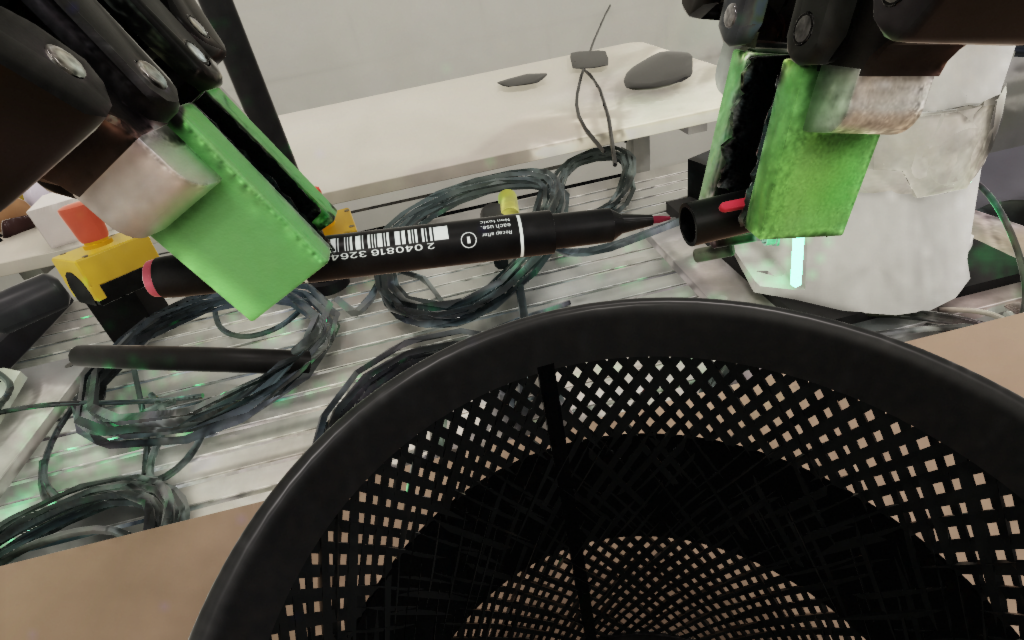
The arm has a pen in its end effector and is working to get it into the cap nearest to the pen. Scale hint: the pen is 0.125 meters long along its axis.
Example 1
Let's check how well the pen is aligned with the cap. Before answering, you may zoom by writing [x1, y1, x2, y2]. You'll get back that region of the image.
[560, 130, 710, 280]
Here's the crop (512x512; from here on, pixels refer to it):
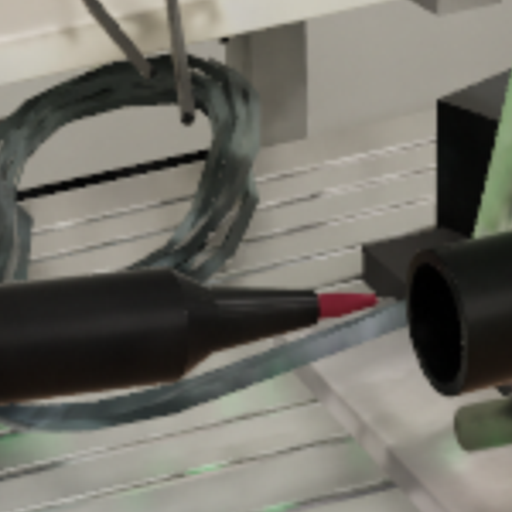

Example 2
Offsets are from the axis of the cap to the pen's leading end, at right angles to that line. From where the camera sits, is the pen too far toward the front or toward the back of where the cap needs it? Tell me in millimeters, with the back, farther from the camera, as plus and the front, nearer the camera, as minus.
+4.3 mm

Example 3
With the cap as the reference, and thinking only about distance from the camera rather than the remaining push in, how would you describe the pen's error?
Further from the camera than the target

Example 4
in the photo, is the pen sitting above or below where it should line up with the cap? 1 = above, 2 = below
1

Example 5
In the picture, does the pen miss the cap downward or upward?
It misses upward in the picture.

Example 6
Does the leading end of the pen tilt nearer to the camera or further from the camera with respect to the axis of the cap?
further

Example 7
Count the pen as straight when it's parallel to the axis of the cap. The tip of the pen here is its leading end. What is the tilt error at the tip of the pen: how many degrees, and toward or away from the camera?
4° away from the camera

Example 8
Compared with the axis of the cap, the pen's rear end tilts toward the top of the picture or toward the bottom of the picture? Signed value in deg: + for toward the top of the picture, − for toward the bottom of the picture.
+6

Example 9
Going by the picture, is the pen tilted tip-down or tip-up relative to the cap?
tip-down
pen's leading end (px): (377, 300)
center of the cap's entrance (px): (435, 324)
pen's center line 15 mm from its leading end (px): (182, 322)
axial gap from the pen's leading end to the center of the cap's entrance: 0.22 cm
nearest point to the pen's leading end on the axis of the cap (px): (405, 331)
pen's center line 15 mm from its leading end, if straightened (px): (182, 345)
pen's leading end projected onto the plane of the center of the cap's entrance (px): (406, 293)
